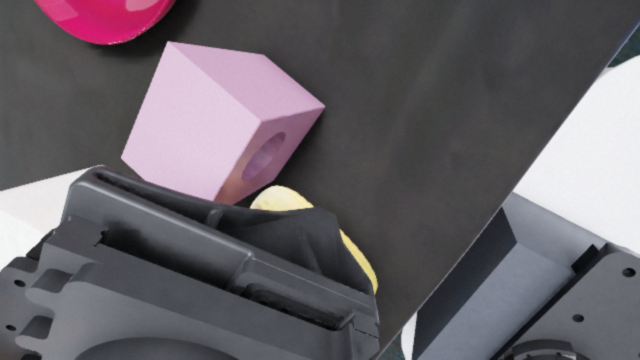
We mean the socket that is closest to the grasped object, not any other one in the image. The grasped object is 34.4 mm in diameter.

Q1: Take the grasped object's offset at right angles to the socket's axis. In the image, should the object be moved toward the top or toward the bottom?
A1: Top
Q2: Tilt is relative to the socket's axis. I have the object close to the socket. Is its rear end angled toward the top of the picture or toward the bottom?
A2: Top
